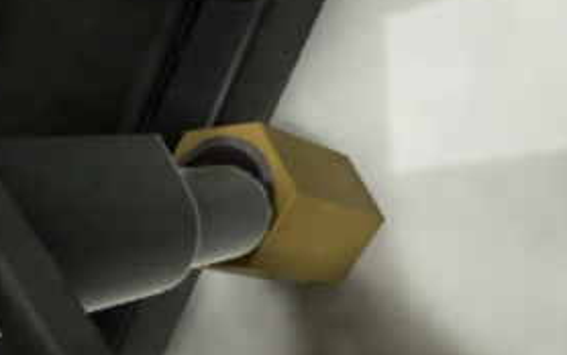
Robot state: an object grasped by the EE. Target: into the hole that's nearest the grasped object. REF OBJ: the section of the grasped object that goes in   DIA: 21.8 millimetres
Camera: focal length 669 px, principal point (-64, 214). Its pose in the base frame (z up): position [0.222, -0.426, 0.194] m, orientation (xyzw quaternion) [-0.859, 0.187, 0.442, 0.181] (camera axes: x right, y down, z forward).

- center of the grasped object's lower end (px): (226, 211)
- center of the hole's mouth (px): (214, 195)
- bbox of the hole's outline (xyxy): [171, 145, 264, 246]
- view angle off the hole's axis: 35°
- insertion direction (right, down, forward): [0.83, 0.15, 0.54]
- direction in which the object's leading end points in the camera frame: [0.79, -0.09, 0.60]
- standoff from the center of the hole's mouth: 8.8 mm
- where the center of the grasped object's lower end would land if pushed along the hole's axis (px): (247, 216)
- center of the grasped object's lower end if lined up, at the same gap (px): (193, 189)
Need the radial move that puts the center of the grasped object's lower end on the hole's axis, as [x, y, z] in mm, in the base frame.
[-5.6, 9.2, 0.0]
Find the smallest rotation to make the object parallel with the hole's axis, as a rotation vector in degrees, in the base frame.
[-14, 3, 0]
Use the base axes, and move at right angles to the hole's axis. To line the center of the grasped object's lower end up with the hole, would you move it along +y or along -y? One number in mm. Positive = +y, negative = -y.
9.2
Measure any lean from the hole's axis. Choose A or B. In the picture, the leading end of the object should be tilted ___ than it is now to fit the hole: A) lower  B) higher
A
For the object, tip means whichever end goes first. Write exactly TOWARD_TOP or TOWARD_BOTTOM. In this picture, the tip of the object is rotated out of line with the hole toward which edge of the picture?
TOWARD_TOP
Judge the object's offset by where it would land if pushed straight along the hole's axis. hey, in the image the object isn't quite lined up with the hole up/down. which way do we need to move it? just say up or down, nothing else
up
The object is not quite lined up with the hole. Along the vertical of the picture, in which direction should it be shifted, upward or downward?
Upward
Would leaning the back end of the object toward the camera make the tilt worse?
Yes
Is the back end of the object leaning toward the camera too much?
Yes
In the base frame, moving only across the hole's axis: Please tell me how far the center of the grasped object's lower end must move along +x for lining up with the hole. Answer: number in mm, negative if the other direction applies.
-5.6
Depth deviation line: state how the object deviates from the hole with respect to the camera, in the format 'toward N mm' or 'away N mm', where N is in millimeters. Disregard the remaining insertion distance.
toward 10.3 mm
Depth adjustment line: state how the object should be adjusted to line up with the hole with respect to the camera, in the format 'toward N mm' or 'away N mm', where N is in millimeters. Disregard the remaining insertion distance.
away 10.3 mm
